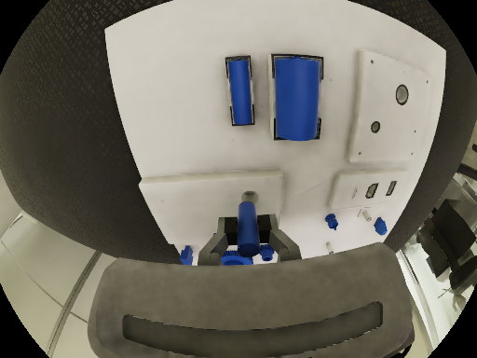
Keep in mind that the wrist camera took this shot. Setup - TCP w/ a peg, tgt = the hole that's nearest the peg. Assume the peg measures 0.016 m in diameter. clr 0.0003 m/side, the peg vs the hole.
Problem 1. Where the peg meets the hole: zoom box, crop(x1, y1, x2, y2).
crop(190, 160, 310, 280)
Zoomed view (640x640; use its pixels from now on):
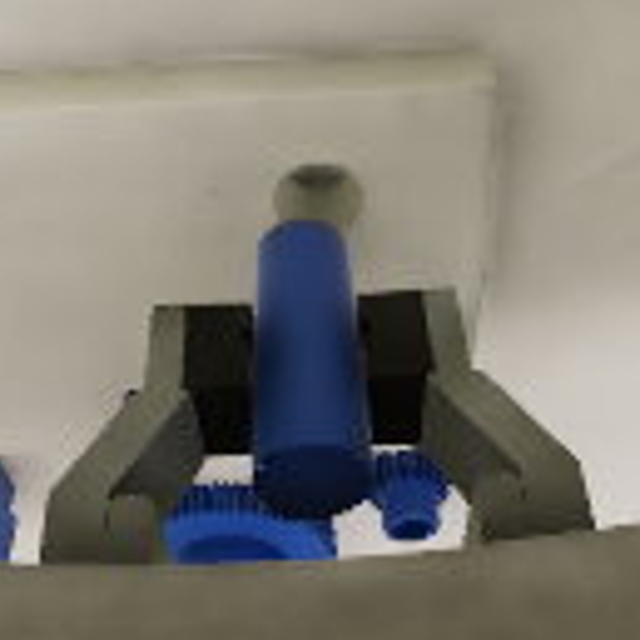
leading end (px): (302, 255)
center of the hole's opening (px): (318, 200)
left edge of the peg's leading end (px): (255, 257)
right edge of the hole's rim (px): (364, 198)
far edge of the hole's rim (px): (319, 234)
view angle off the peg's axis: 38°
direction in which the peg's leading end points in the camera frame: [0.01, -0.47, 0.88]
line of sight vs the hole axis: 40°
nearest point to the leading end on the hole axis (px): (321, 273)
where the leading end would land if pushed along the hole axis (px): (301, 182)

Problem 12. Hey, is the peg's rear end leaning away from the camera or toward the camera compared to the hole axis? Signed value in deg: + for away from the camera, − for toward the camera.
-6

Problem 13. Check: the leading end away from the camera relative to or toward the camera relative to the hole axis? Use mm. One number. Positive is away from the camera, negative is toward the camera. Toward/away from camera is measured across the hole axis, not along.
-4.4
